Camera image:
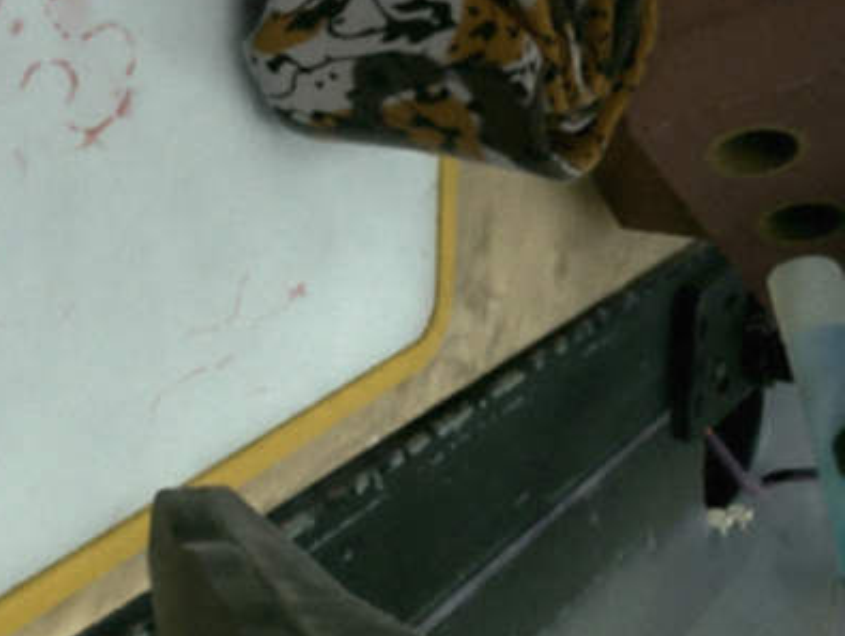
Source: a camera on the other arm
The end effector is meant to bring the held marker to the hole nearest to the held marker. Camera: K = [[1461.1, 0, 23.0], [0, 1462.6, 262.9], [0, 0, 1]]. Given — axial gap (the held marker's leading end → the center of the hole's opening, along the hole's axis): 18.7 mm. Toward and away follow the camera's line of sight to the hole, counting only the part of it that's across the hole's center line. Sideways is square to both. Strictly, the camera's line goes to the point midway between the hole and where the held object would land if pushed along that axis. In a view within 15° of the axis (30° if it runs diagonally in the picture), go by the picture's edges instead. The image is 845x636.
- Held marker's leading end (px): [803, 271]
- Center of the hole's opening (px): [803, 222]
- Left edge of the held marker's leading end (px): [768, 278]
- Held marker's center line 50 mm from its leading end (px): [841, 413]
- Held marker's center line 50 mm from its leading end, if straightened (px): [828, 417]
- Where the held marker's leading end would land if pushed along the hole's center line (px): [794, 221]
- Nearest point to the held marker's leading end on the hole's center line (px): [812, 273]
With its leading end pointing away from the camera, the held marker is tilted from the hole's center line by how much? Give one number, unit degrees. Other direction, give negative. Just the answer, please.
+1.9
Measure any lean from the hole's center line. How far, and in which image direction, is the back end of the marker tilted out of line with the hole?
4.1° to the right
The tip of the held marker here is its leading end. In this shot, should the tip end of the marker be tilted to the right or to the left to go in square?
It should be tilted to the right.
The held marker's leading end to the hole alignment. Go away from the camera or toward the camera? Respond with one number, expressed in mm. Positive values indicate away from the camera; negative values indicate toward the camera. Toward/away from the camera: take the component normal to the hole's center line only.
+1.8
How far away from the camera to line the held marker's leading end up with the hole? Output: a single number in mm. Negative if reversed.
+1.8
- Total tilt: 4.5°
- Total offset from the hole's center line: 3.0 mm
